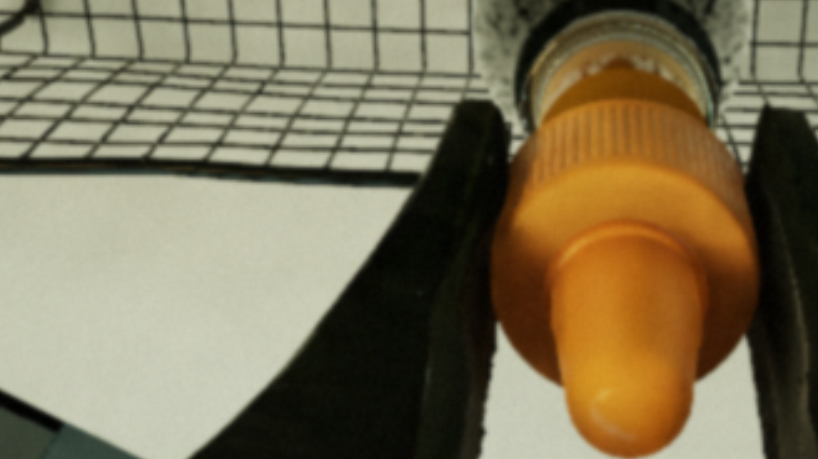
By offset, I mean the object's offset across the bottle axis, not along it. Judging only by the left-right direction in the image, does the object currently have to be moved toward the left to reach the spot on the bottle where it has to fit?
No
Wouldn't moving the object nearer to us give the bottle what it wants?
No
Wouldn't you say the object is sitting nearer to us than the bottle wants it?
Yes
